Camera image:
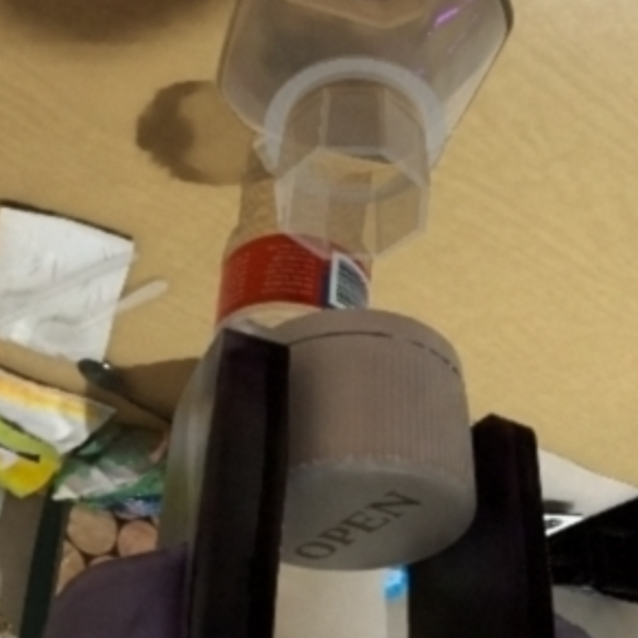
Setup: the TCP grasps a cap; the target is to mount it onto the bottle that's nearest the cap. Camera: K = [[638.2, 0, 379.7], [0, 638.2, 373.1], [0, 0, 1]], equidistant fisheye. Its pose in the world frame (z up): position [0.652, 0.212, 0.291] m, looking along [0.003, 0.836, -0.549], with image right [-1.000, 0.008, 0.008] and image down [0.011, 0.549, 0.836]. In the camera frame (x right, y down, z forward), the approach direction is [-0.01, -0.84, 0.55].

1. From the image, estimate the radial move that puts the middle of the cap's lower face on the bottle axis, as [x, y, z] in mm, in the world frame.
[-0.2, -5.7, 0.0]
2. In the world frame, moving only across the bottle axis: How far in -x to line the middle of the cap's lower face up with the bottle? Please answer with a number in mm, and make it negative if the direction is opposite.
0.2
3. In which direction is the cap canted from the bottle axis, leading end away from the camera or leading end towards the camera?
away
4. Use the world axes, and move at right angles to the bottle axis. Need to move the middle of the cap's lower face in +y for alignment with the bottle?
no
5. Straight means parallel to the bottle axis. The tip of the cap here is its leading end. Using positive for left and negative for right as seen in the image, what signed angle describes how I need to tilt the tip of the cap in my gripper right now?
-2°
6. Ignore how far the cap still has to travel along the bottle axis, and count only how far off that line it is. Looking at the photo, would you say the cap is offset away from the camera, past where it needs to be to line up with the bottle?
Yes
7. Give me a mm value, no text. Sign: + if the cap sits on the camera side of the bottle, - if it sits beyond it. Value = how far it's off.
-5.7
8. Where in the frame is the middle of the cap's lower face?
(349, 387)
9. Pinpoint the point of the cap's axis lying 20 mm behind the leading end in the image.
(353, 520)
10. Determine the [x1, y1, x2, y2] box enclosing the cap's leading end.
[235, 306, 462, 448]
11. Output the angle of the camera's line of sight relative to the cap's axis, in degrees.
52°
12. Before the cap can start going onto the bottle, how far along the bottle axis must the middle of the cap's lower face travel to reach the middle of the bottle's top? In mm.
29.8 mm
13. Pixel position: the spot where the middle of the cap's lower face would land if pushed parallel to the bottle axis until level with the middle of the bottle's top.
(353, 233)
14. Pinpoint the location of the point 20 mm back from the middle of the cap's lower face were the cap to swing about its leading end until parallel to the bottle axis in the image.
(346, 526)
